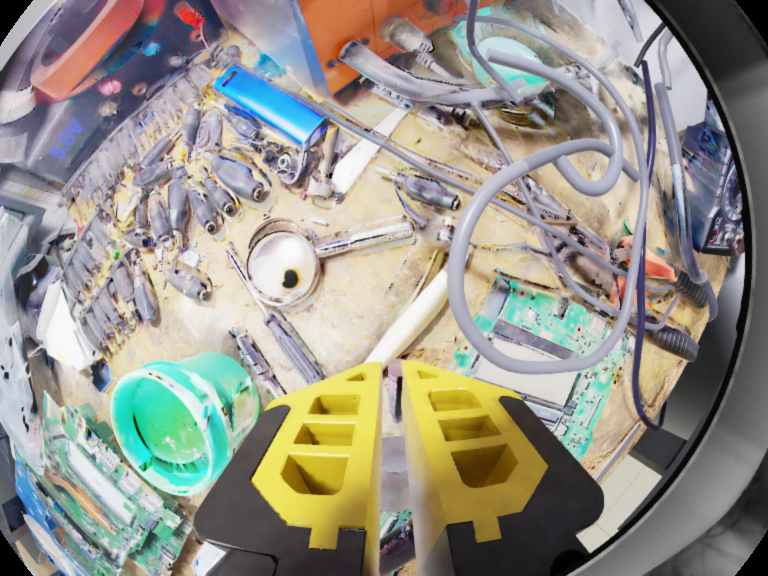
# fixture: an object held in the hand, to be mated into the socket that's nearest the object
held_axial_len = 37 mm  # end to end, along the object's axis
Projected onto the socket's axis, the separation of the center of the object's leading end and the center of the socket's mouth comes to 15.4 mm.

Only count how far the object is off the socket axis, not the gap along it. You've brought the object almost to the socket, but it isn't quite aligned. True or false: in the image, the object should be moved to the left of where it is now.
False
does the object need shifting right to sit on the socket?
yes
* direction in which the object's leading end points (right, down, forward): [0.01, 0.77, 0.64]
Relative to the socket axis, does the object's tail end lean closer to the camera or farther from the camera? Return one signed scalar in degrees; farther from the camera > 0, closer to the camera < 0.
-9.9
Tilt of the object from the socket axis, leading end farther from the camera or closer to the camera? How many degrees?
9.9 degrees farther
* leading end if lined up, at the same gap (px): [397, 441]
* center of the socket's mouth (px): [395, 460]
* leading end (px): [397, 421]
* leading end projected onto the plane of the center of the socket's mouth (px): [395, 442]
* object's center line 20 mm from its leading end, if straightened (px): [399, 388]
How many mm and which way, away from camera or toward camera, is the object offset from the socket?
9.2 mm away from the camera.
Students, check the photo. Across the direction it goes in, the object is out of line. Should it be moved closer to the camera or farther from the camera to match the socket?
Closer
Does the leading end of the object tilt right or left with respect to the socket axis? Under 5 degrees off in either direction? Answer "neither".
neither
